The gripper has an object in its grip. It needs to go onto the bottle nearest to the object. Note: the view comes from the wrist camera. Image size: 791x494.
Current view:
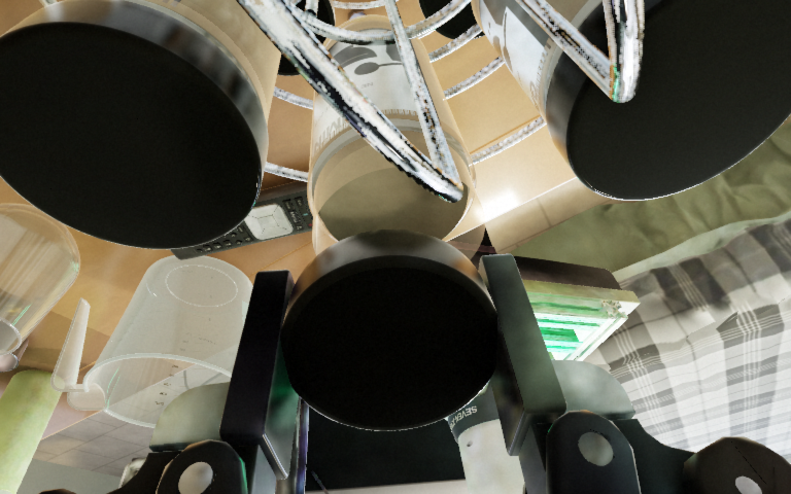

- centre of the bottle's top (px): (394, 205)
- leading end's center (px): (389, 318)
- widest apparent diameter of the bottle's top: 150 px
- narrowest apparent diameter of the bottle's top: 114 px
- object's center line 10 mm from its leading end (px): (392, 348)
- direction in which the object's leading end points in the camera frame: [-0.06, -0.46, 0.89]
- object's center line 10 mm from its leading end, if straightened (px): (394, 358)
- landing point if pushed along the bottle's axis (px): (380, 241)
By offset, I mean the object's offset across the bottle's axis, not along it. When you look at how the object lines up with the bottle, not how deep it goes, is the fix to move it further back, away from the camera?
No
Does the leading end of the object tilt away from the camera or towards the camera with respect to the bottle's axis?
away
